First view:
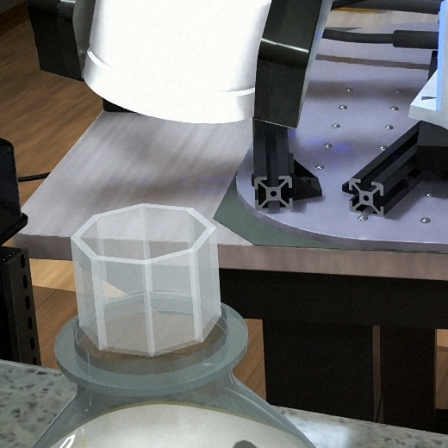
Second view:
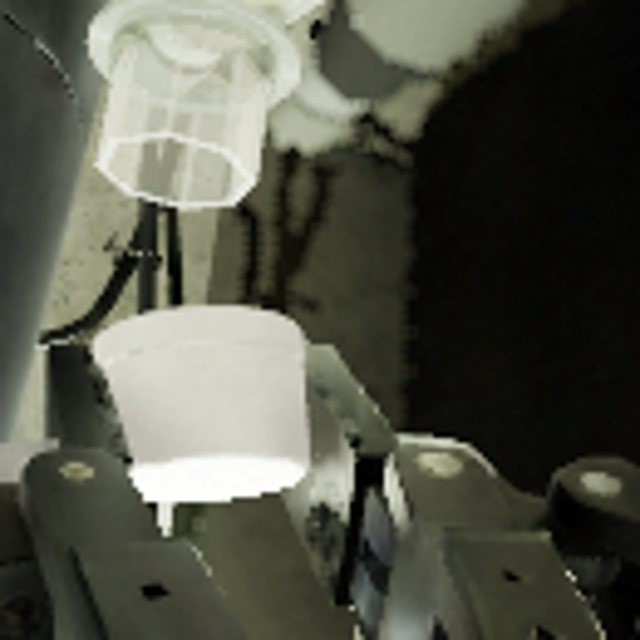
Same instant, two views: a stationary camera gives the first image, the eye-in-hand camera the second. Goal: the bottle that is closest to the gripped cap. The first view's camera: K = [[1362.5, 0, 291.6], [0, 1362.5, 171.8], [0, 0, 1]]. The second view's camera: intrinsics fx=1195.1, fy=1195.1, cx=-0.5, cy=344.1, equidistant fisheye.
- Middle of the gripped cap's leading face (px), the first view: (175, 87)
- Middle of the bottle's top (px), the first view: (143, 232)
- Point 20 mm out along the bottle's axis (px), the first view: (134, 119)
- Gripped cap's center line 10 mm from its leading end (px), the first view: (185, 27)
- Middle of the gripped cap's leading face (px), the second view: (196, 341)
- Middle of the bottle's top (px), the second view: (175, 172)
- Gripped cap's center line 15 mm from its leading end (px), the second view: (203, 447)
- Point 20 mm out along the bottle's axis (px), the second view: (154, 299)
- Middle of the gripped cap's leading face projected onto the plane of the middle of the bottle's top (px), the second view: (221, 179)
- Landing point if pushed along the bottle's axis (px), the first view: (184, 231)
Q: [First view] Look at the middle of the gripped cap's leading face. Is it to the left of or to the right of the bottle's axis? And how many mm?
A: Right, 6.8 mm
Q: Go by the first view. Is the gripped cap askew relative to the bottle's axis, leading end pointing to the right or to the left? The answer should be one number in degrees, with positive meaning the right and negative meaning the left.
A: -12.2
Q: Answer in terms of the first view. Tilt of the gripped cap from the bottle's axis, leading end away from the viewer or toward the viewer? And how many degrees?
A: Away, 2.1°
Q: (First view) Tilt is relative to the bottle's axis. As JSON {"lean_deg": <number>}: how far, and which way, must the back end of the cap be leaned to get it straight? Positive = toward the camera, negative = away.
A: {"lean_deg": -2.1}
